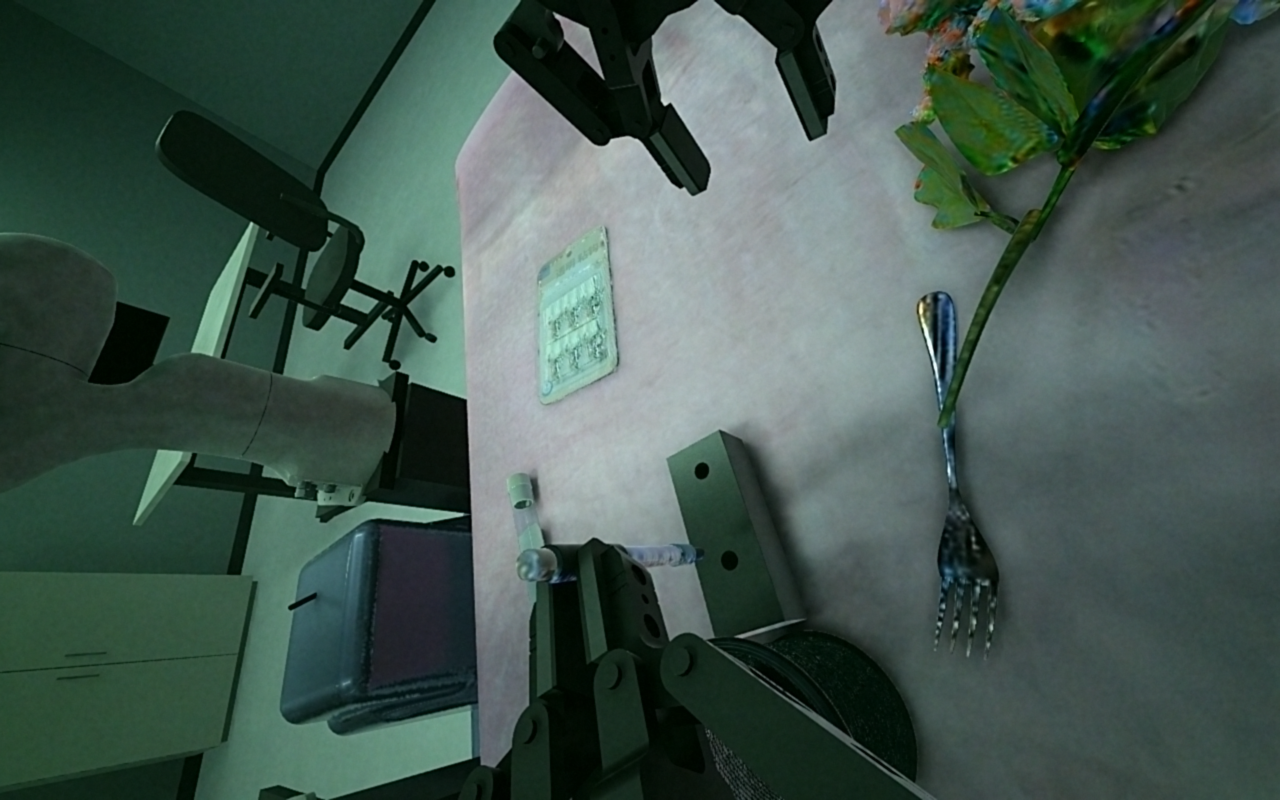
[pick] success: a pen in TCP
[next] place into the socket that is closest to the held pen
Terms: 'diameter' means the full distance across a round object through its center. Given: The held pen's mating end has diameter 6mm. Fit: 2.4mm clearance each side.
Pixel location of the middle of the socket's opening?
[729, 560]

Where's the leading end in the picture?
[699, 553]

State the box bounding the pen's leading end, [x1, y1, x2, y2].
[694, 547, 705, 559]

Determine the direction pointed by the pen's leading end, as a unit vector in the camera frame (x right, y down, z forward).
[0.44, 0.25, 0.86]

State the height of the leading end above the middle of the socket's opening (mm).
30 mm

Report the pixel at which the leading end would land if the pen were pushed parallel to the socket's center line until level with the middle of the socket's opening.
[728, 555]

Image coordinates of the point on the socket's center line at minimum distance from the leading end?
[700, 558]

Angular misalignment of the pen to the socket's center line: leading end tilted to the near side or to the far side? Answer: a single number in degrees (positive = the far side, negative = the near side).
13.8

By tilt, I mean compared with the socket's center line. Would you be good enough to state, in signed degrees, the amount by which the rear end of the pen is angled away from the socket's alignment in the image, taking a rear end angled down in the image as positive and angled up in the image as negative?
+3.1°
